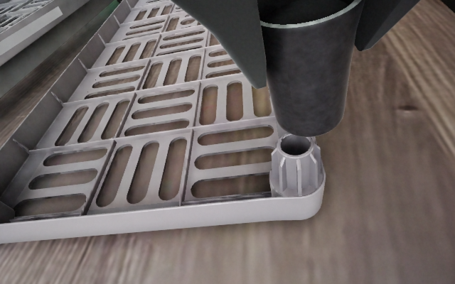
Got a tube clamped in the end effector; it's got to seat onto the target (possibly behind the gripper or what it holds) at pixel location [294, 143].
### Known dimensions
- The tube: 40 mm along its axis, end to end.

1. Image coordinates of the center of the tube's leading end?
[308, 114]

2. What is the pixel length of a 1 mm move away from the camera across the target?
1.9

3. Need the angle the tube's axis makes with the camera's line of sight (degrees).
45

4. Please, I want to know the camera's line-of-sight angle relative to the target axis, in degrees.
43

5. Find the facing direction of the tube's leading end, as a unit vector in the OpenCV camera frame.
[0.26, 0.63, 0.73]

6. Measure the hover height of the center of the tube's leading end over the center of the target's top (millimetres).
15.0

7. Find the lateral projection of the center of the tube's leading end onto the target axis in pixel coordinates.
[293, 114]

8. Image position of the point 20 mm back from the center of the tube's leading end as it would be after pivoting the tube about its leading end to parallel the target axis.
[309, 62]

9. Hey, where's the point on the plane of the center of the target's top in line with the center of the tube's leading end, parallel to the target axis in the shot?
[308, 143]

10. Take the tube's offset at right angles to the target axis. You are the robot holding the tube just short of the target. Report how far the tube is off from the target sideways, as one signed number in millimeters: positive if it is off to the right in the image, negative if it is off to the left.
+5.0 mm

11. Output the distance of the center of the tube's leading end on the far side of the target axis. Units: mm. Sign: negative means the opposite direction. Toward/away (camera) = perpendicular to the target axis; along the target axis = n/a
-0.1

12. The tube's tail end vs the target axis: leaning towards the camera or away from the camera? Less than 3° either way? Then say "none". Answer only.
Towards

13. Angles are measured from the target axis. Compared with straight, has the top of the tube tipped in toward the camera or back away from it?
It has tipped 4 degrees in toward the camera.

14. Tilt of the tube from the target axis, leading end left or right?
Right

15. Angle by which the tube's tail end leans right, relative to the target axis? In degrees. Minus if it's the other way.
-3
